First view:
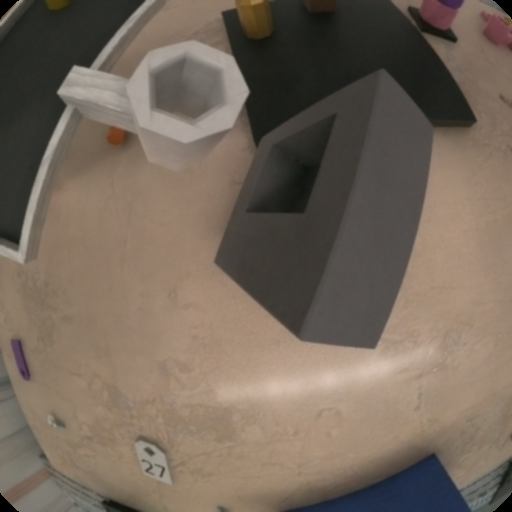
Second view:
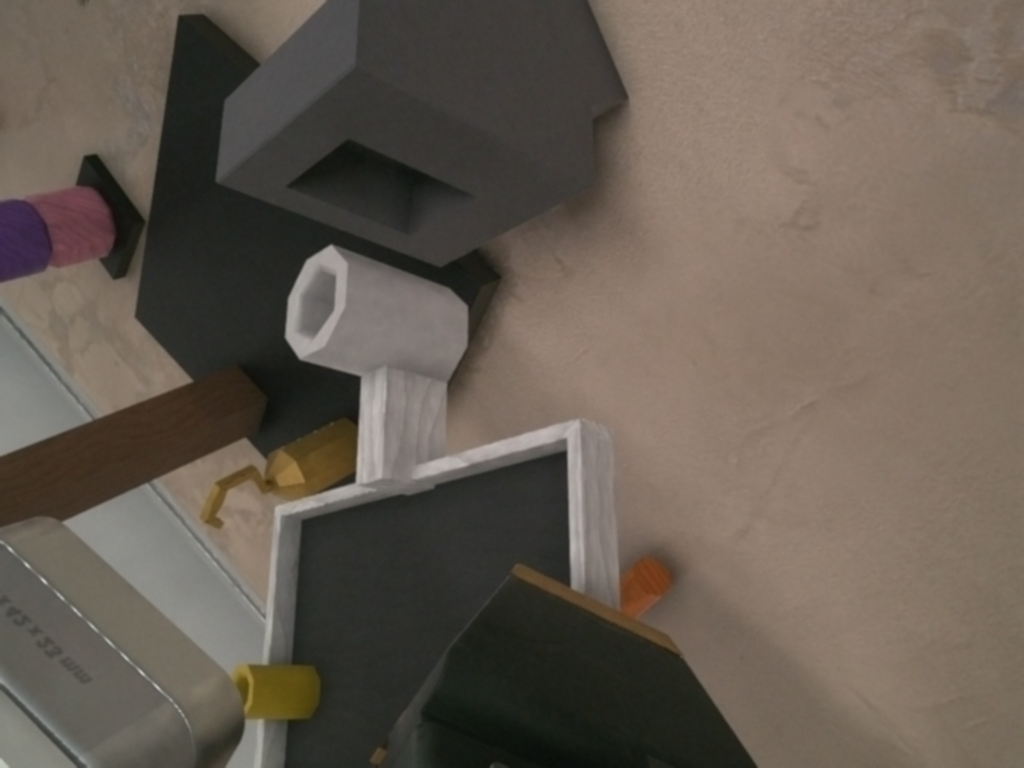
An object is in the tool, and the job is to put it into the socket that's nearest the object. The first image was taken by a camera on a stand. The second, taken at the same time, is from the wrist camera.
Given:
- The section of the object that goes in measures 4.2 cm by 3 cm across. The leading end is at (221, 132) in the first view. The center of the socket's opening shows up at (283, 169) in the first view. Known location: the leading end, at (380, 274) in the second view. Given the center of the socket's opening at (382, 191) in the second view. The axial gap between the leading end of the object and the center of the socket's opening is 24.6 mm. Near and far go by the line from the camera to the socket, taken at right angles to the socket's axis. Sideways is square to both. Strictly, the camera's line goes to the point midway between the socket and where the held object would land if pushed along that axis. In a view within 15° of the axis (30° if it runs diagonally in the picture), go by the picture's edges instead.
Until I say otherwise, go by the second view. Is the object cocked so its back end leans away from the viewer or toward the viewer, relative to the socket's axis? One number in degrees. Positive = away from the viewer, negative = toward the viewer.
0

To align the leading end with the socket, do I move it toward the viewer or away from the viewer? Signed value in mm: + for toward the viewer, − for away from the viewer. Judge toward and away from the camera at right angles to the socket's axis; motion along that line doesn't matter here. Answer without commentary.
4.7

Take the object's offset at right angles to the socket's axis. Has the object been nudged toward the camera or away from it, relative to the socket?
Away from it
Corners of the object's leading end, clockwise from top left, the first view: (252, 87), (230, 132), (202, 163), (216, 132)
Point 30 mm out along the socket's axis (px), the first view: (205, 131)
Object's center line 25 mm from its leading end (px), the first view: (154, 105)
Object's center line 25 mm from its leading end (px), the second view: (377, 354)
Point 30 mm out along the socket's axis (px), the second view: (377, 284)
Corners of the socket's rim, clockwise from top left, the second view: (285, 186), (348, 138), (477, 196), (410, 235)
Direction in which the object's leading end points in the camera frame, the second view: [0.00, -0.95, 0.33]
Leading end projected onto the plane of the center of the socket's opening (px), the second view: (384, 199)
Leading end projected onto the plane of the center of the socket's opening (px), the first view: (282, 162)
